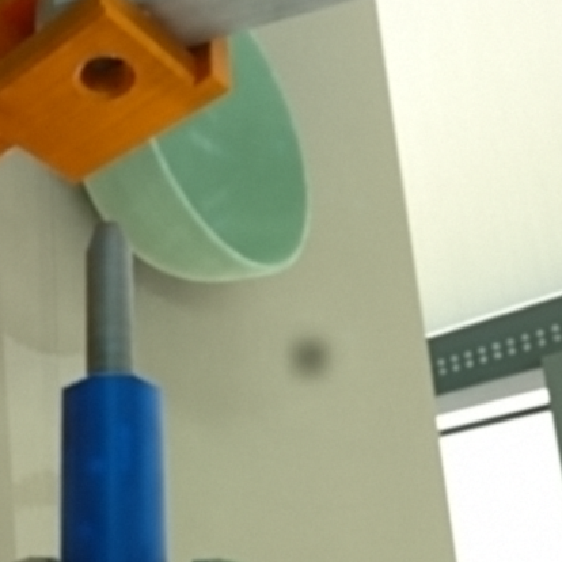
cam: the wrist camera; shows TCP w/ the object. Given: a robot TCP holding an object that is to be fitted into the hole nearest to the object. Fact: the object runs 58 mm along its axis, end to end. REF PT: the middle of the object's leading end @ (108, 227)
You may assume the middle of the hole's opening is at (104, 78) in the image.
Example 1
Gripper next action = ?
Swing the object's rear end 4° away from the camera, pivoting on its leading end. Move the object 5.3 mm toward the camera. Then push it straight in.
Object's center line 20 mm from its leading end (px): (109, 363)
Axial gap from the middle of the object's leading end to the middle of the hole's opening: 18.8 mm
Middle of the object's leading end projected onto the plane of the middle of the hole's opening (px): (106, 106)
